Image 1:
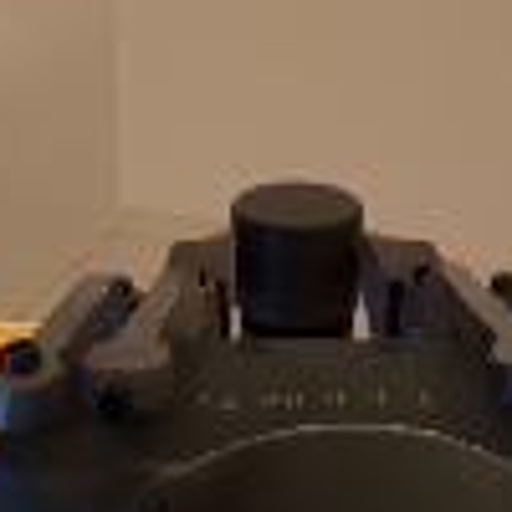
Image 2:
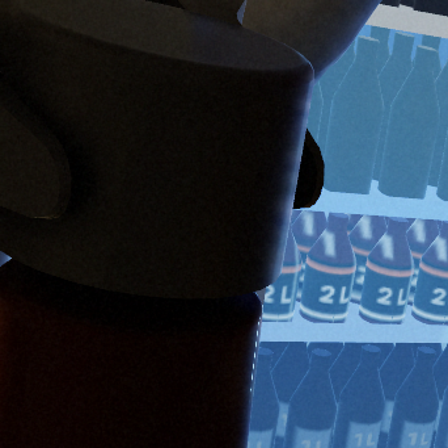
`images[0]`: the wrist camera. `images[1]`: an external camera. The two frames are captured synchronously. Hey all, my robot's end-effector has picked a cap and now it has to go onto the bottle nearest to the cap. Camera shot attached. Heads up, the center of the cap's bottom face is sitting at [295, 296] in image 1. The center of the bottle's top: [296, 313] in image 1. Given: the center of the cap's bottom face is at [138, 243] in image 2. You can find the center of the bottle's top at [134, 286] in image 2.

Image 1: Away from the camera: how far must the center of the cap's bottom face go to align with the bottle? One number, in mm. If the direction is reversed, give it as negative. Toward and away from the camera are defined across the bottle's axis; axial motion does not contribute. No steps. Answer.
+1

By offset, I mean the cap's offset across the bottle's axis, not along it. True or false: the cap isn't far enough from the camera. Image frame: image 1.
True

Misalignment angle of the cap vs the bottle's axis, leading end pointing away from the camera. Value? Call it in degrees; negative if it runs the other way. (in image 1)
-1.1

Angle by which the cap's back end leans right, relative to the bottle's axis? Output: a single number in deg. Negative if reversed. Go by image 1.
-1.1

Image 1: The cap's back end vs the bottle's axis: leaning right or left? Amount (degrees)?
left, 1.1°

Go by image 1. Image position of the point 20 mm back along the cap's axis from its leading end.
[296, 218]

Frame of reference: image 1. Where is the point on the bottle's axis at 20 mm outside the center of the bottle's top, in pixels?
[299, 236]

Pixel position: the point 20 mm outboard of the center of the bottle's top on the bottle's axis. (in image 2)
[151, 111]

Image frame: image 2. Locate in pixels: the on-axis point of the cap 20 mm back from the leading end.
[160, 66]

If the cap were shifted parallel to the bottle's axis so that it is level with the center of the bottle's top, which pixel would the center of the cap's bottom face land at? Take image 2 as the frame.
[135, 283]

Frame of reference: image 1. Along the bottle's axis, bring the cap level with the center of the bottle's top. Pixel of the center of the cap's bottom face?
[295, 314]
